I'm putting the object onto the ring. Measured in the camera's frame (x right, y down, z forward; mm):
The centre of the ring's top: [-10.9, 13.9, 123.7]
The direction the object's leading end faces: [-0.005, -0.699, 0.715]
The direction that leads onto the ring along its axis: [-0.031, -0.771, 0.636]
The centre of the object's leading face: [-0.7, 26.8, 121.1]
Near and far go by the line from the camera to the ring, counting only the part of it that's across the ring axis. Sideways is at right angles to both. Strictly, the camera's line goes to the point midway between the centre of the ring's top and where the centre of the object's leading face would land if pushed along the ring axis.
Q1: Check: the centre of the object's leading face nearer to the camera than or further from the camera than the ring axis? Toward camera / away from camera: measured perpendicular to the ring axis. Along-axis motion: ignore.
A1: further

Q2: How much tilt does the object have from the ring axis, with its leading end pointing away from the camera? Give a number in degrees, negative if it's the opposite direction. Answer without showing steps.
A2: +6

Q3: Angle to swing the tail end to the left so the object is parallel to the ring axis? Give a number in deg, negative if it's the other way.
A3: -2

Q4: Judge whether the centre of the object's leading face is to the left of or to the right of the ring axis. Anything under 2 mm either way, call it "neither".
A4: right
